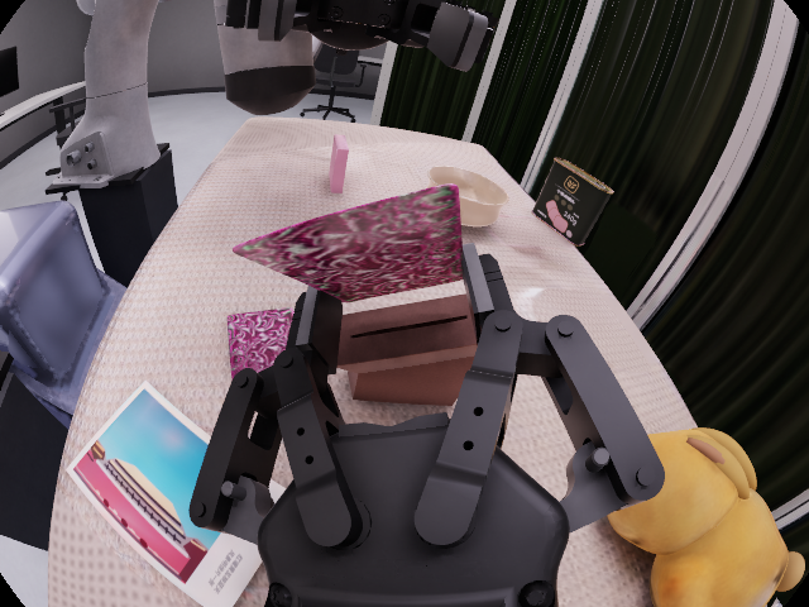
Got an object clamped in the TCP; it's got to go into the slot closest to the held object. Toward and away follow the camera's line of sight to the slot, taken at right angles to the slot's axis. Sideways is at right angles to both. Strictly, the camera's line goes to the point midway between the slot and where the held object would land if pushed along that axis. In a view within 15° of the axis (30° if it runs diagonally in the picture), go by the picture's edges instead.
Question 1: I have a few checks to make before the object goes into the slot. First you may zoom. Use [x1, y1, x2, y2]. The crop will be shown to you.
[260, 90, 600, 430]
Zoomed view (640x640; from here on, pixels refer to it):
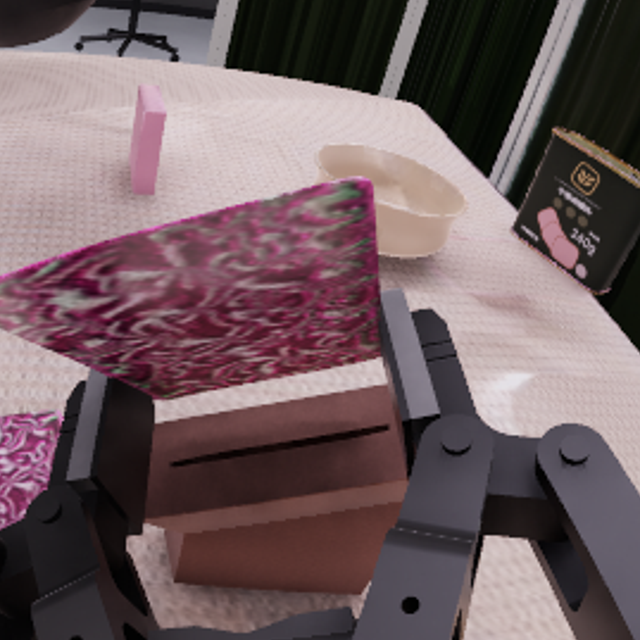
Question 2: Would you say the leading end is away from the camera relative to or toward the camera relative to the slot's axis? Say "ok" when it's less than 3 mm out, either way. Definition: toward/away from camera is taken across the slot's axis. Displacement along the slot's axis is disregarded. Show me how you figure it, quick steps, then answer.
Leading end at x=269, y=379, slot at x=277, y=446
Gap along the axis ≈ 11.0 mm
Pushed straight in, it lands at x=274, y=392
Its miss has a component of 49.8 px away from the camera
Scale that way ≈ 3.71 px/mm
Offset = 49.8 / 3.71 = 13.4 mm
Answer: Away
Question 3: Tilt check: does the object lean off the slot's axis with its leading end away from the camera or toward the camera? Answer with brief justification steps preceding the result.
If it were straight, the object would be seen about 20° from end-on
It's seen about 16° from end-on
Its tail end leans 20 - 16 = 4° toward the camera, so its leading end points away from the camera
Answer: Away
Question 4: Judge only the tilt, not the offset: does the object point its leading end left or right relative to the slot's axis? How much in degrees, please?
Right, 5°
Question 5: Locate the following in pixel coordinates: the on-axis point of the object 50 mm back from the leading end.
x=214, y=322
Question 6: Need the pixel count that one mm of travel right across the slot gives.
3.9
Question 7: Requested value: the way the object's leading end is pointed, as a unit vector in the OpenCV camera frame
[0.18, 0.16, 0.97]
